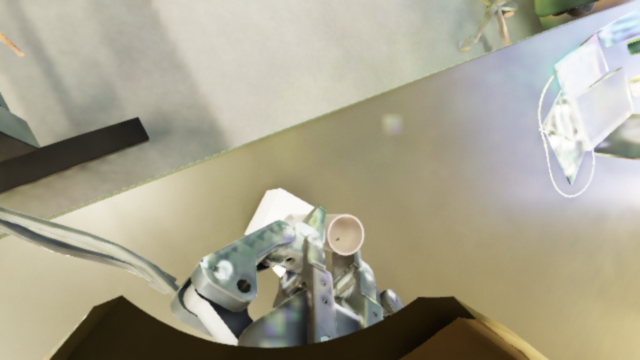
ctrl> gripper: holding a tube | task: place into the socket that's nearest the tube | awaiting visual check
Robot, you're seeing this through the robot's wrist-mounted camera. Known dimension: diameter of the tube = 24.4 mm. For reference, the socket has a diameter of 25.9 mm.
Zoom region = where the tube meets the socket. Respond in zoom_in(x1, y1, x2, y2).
zoom_in(260, 160, 380, 280)
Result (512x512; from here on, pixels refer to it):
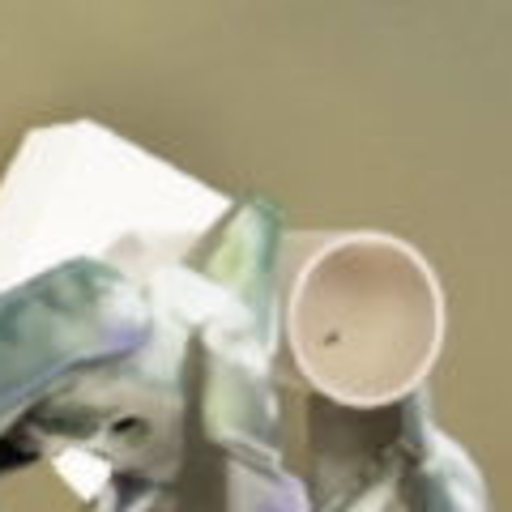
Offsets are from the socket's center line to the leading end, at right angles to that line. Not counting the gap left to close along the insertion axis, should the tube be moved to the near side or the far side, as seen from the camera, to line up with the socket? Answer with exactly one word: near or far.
far
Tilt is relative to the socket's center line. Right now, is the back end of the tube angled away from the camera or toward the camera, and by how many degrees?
Toward the camera, 7 degrees
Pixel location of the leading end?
(186, 289)
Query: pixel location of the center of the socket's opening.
(145, 284)
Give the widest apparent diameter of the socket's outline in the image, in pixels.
114 px
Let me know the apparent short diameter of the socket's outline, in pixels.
104 px
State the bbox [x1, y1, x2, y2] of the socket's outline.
[92, 228, 196, 341]
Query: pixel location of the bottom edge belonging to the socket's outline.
(136, 341)
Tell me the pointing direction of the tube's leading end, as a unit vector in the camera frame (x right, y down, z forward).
[-0.34, 0.11, 0.93]
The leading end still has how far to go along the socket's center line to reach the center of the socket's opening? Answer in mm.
Unclear at this size: roughly 13 to 43 mm. A closer look would help.
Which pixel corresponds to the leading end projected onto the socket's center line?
(198, 292)
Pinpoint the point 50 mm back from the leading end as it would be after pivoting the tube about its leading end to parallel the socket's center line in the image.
(301, 307)
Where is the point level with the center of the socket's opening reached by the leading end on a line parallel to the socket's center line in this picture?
(134, 281)
